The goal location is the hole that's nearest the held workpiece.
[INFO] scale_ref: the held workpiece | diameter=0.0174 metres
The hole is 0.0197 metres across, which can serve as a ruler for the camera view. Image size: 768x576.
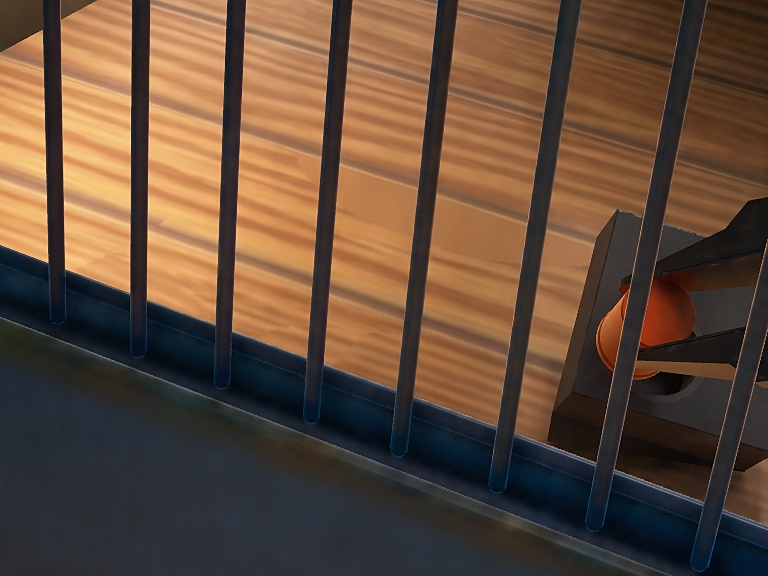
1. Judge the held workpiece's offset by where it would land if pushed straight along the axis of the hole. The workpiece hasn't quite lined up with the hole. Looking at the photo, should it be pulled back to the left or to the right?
It should be pulled back to the right.
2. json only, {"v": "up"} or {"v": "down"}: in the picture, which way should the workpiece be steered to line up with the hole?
{"v": "down"}
